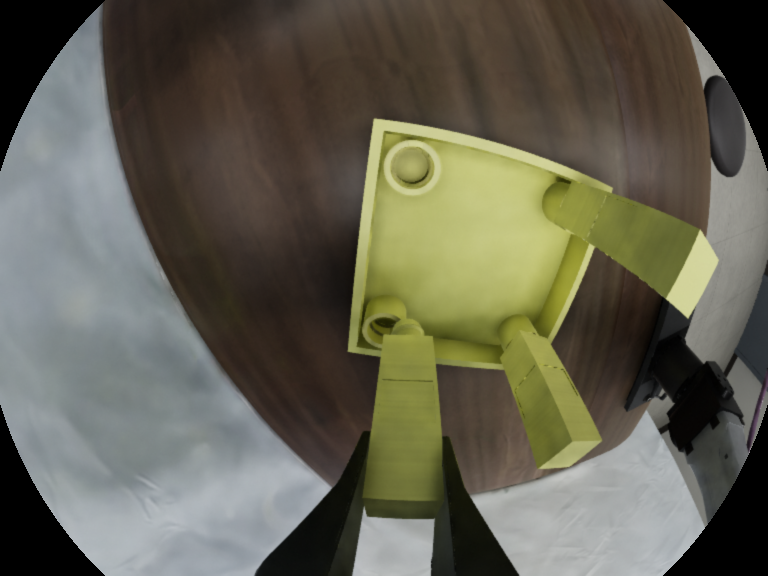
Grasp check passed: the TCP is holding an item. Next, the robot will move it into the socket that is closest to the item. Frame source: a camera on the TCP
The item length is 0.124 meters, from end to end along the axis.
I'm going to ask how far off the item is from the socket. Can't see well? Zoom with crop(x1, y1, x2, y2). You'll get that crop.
crop(300, 250, 470, 420)
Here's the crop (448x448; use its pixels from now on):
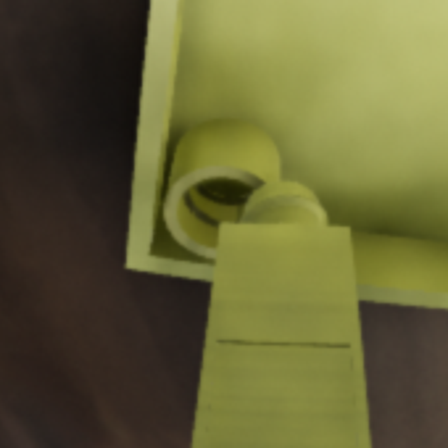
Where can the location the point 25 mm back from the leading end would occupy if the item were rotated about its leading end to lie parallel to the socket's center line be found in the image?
(283, 272)
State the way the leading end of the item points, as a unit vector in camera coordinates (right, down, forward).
[0.08, -0.47, 0.88]
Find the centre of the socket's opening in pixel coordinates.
(222, 214)
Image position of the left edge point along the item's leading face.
(243, 209)
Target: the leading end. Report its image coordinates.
(282, 210)
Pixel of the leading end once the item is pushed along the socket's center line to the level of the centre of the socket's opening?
(282, 209)
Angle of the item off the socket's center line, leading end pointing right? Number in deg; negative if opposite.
1
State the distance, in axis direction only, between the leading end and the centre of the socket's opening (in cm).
0.07
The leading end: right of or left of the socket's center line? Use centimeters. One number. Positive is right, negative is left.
1.63
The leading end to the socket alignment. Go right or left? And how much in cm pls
1.63 cm left
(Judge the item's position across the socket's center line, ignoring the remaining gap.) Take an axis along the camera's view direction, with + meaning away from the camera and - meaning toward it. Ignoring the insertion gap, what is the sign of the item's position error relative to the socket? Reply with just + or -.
-
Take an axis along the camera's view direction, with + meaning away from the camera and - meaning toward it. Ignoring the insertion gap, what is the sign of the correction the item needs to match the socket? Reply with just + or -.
+
